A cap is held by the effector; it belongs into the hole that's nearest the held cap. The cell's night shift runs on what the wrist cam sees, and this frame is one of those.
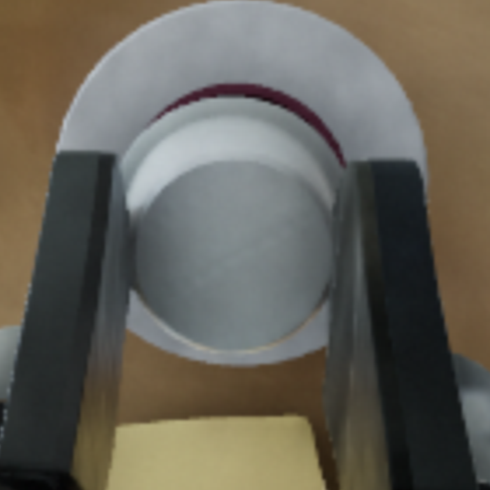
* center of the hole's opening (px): [235, 198]
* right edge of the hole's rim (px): [340, 200]
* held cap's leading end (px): [229, 221]
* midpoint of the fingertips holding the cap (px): [234, 186]
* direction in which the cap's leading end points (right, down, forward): [0.03, -0.24, 0.97]
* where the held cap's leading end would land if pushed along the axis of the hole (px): [234, 189]
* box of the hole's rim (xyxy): [134, 93, 339, 294]
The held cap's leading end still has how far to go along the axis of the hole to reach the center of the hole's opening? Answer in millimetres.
Can't tell exactly when looking along the axis: probably 20 to 34 mm. A look from the side would settle it.
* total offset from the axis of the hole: 1.8 mm
